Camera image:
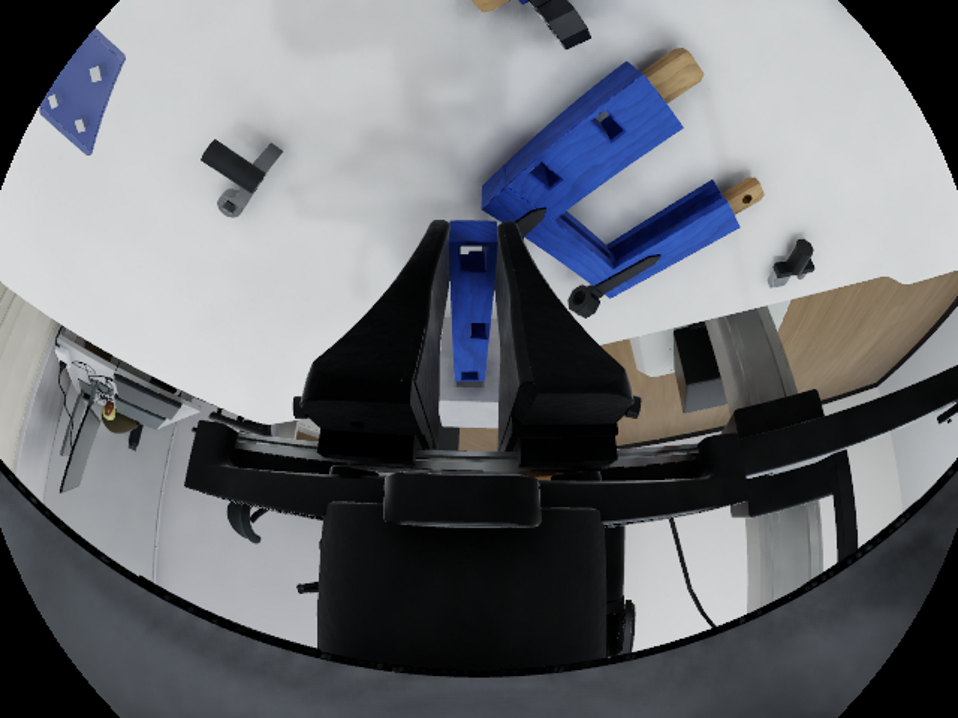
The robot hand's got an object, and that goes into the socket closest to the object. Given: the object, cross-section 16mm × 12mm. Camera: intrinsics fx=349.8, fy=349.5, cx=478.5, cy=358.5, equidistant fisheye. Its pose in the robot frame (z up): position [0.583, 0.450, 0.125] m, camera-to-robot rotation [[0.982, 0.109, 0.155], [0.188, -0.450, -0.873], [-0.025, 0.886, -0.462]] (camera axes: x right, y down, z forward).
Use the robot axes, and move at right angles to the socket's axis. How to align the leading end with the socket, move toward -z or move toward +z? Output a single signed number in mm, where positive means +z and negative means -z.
-1

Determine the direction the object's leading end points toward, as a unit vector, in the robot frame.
[0.15, -0.98, 0.08]

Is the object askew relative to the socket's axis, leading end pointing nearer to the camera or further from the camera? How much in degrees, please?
5° nearer

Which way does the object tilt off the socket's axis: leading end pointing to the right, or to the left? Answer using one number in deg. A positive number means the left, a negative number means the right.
0

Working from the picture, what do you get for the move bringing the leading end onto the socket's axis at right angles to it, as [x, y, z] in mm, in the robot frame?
[-0.1, 0.0, -0.6]

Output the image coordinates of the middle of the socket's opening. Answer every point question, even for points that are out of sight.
[469, 376]

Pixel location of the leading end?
[469, 371]

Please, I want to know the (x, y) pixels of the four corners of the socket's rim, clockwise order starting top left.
[454, 365], [484, 366], [484, 387], [453, 386]

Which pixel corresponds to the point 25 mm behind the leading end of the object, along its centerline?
[470, 345]

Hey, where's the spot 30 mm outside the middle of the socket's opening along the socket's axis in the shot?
[469, 350]

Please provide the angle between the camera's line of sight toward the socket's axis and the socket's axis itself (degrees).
25

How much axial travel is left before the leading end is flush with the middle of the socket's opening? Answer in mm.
7 mm

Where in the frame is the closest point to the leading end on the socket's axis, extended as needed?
[469, 370]
